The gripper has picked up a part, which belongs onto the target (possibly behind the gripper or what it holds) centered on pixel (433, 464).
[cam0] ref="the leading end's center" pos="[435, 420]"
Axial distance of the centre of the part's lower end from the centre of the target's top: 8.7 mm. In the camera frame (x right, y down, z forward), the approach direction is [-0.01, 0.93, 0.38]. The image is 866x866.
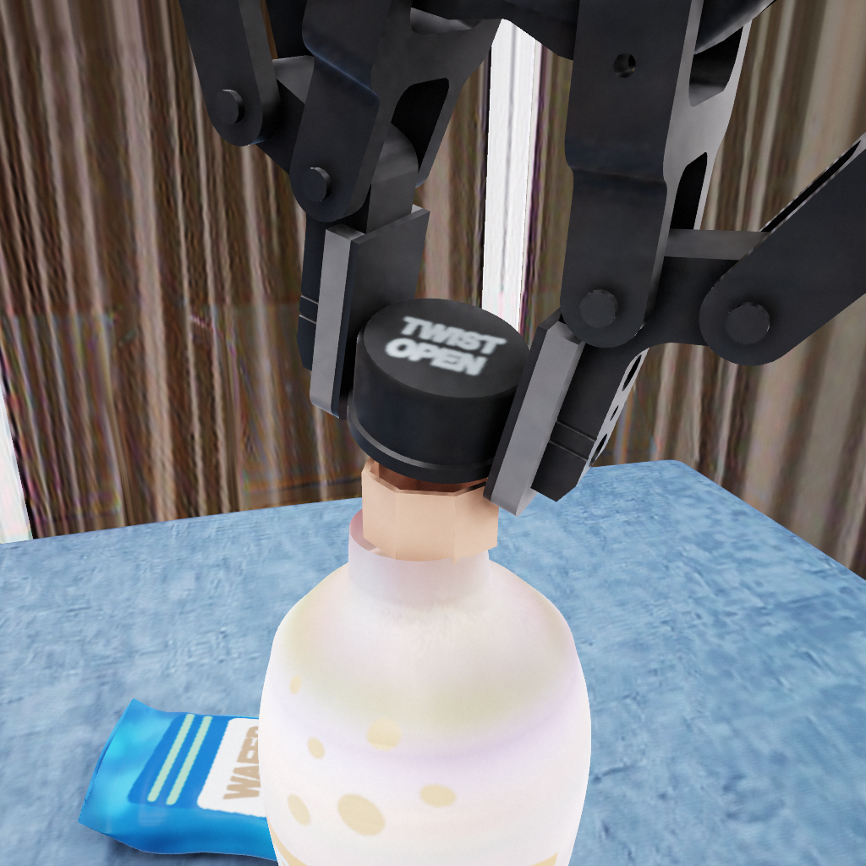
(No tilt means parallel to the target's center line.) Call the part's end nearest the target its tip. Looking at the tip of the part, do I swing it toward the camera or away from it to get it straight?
Toward

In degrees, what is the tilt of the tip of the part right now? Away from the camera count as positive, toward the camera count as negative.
+19°

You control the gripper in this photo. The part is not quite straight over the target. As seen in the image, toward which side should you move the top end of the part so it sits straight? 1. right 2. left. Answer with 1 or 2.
2

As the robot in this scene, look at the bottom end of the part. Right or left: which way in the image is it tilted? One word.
left
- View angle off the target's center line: 66°
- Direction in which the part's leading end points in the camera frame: [-0.15, 0.74, 0.65]
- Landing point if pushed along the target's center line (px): [434, 463]
